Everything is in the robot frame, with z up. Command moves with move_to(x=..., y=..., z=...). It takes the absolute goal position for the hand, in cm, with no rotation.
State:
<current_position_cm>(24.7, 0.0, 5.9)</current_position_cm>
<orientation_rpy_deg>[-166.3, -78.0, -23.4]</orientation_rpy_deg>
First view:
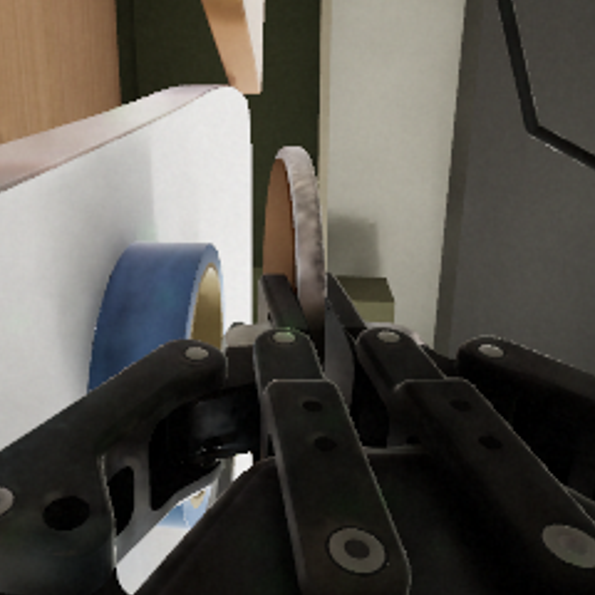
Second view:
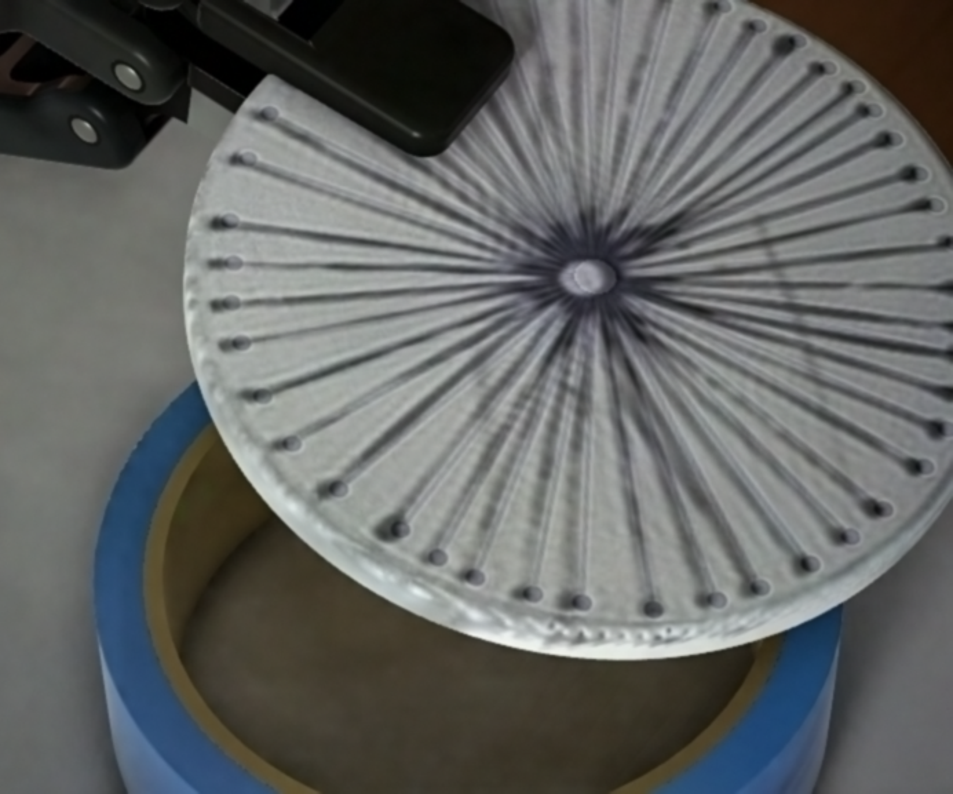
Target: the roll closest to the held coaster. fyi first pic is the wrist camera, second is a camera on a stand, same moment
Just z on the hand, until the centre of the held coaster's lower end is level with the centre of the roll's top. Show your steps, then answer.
Now at (24.7, 0.0, 5.9)
Move by (0.0, 0.0, -2.3)
x: 24.7 + 0.0 = 24.7
y: 0.0 + 0.0 = 0.0
z: 5.9 - 2.3 = 3.6
Answer: move_to(x=24.7, y=0.0, z=3.6)
